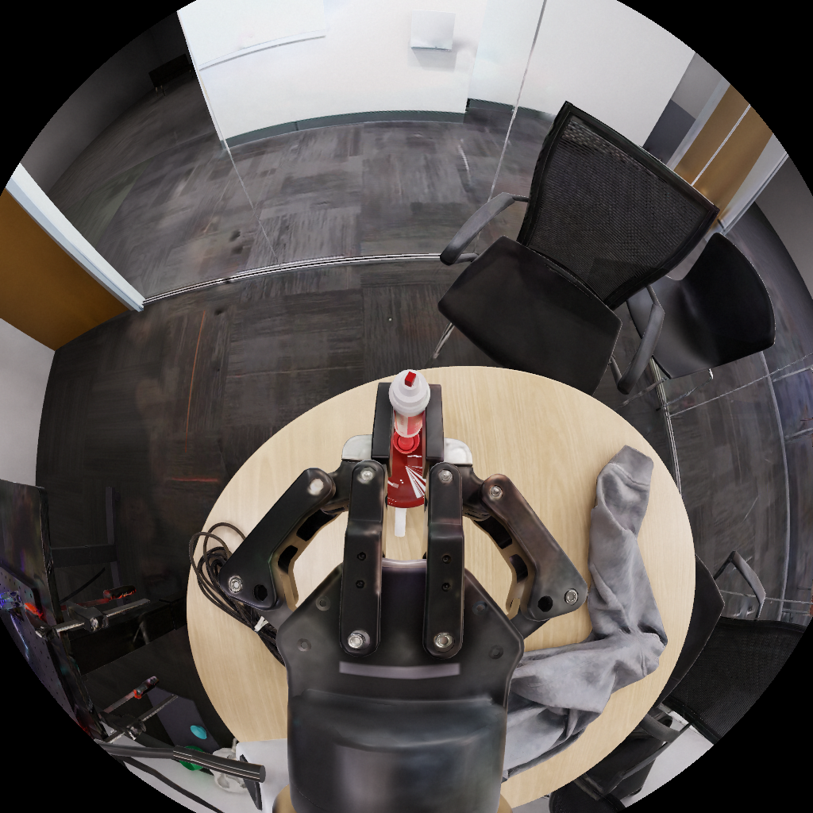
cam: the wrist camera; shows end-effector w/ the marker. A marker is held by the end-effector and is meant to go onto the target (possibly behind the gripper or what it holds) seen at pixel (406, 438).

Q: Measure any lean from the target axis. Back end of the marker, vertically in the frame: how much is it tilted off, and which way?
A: 4.3°, down
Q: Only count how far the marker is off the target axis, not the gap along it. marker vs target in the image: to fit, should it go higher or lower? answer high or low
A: low
